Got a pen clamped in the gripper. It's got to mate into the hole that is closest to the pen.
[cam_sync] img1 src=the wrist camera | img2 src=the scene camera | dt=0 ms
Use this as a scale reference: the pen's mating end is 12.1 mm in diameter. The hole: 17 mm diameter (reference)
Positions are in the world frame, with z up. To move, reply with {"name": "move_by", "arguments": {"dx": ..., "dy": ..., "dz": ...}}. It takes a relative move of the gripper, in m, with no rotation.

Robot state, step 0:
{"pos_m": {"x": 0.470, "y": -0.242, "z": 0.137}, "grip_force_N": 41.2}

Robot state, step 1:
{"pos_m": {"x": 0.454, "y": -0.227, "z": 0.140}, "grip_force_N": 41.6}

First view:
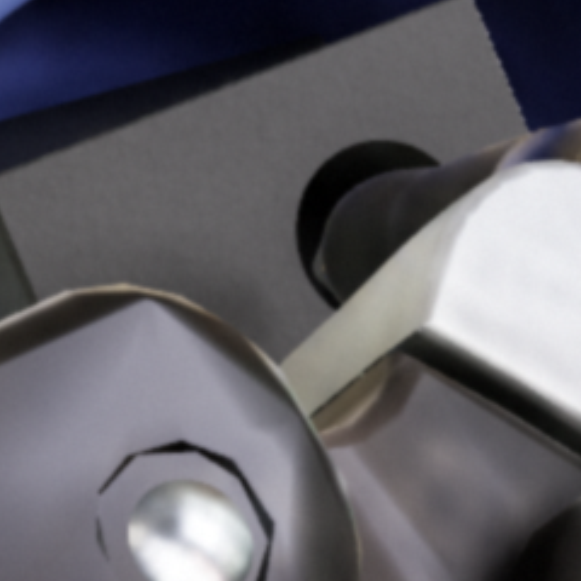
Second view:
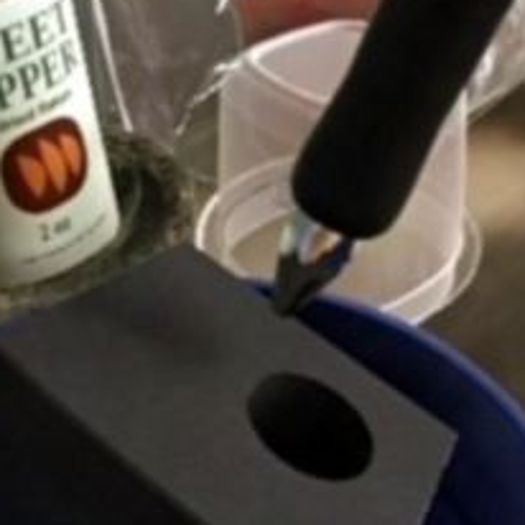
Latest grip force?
41.6 N
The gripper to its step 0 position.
{"name": "move_by", "arguments": {"dx": 0.016, "dy": -0.015, "dz": -0.003}}
